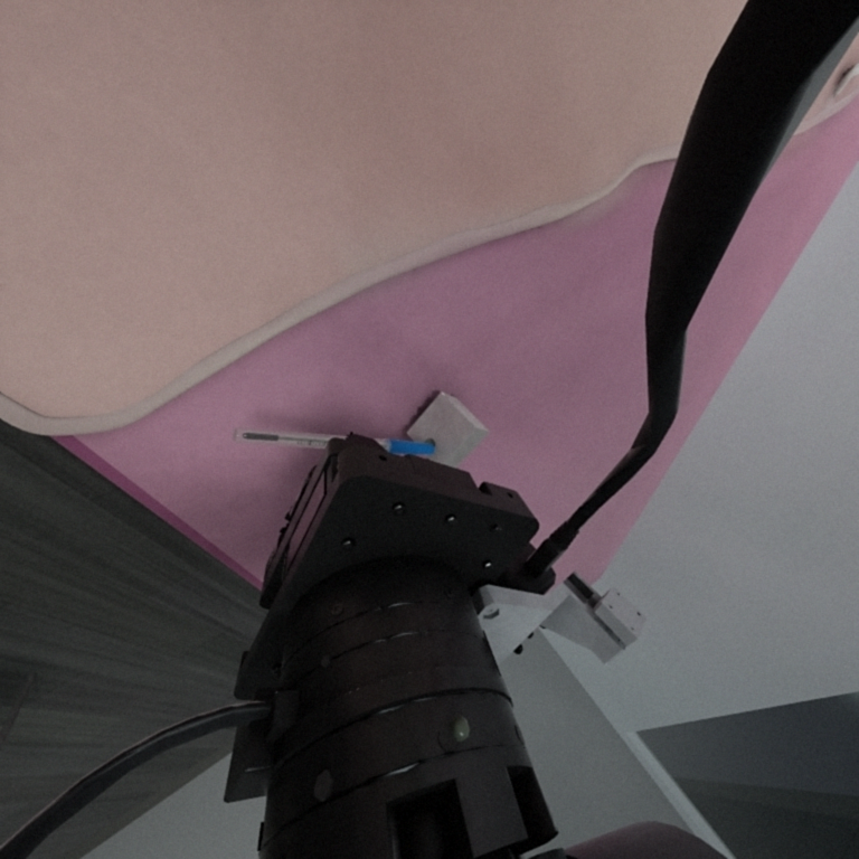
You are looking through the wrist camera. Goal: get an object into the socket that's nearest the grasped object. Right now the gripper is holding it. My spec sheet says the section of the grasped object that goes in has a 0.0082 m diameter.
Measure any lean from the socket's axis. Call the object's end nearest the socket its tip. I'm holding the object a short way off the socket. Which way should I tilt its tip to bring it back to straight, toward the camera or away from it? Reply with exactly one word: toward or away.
away
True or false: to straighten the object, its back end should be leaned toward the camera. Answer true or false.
true
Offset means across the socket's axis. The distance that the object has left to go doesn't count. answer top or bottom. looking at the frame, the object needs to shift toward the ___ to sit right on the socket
top
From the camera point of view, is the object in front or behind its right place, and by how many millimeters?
In front, 3.3 mm
